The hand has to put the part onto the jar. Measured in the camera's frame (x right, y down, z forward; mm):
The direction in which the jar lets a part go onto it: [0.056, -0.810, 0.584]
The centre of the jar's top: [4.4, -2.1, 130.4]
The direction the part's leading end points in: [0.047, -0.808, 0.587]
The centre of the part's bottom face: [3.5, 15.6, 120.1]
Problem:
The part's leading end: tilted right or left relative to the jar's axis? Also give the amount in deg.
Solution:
0°
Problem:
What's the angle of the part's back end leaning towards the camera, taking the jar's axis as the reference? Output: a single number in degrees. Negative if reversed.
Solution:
0
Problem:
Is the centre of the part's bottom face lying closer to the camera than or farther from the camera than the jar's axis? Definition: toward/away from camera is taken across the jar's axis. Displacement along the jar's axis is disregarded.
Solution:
Farther
